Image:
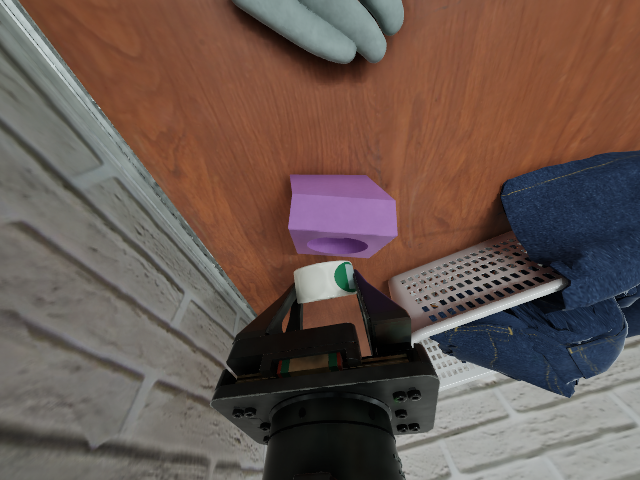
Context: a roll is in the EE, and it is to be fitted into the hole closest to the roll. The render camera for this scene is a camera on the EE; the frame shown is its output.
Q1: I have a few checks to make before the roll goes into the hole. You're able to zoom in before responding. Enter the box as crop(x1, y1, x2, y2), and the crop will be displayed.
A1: crop(240, 210, 410, 380)
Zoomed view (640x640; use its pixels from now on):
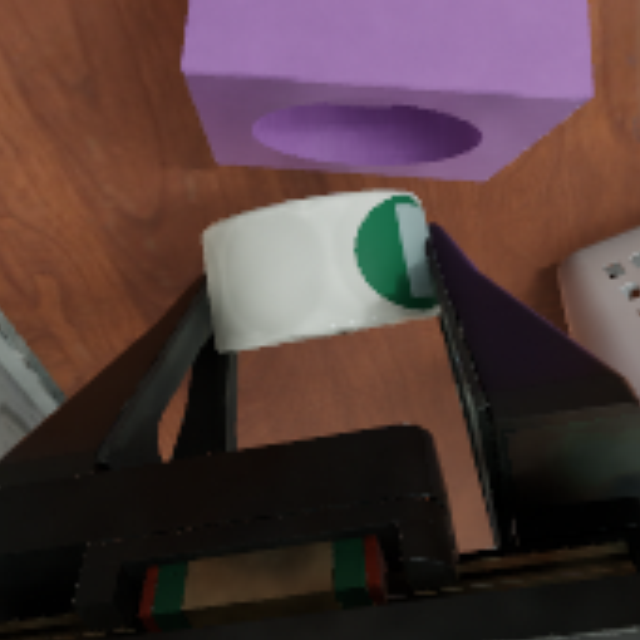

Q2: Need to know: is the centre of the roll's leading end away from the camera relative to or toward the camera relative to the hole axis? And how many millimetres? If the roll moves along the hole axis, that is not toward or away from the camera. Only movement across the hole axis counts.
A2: Hard to tell from this view: probably between 1.0 mm toward and 13.0 mm away. A closer look or another angle would help.

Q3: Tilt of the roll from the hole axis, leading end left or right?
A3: Left

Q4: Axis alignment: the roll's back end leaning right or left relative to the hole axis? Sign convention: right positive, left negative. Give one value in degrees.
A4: 13

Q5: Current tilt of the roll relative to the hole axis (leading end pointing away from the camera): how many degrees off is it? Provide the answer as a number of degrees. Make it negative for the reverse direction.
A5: -1

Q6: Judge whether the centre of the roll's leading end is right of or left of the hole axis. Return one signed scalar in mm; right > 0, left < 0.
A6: -12.3
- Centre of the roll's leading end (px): (310, 216)
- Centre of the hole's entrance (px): (365, 138)
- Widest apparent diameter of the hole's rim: 231 px
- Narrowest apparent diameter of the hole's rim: 62 px
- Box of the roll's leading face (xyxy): [201, 188, 418, 238]
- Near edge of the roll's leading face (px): (307, 196)
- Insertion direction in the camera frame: [0.06, -0.95, 0.30]
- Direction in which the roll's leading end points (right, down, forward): [-0.16, -0.94, 0.29]
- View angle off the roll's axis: 81 degrees
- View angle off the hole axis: 74 degrees
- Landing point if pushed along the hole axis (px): (314, 143)
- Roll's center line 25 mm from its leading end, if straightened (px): (304, 322)
